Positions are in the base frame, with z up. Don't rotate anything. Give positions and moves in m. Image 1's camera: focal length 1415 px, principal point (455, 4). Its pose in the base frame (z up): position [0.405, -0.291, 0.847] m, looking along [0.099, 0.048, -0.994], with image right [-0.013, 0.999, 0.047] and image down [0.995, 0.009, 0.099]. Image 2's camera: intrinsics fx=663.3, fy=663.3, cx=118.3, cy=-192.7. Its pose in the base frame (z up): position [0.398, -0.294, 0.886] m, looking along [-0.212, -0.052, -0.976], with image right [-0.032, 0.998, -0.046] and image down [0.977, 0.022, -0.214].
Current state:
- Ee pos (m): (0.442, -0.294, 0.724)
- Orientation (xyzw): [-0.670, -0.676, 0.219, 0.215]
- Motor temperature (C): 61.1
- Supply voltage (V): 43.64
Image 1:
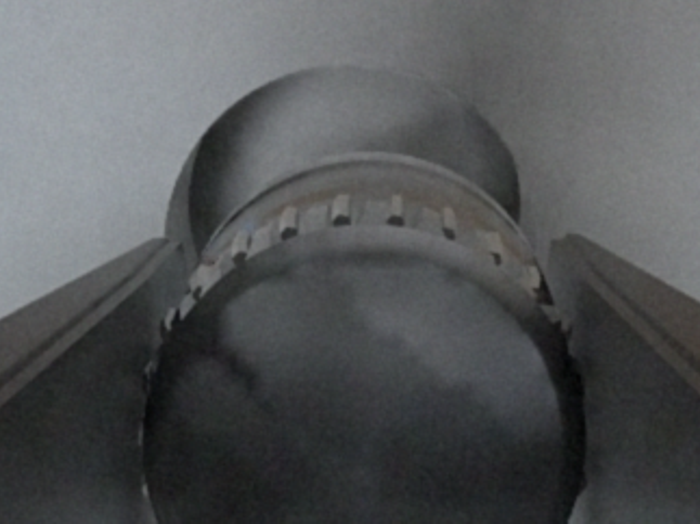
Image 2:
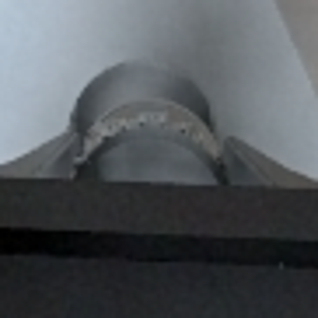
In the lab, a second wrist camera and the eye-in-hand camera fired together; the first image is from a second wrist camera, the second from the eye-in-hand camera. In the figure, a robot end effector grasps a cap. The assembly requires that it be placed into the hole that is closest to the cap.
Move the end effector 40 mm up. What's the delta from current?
(0.000, 0.000, 0.040)

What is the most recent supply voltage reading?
43.64 V
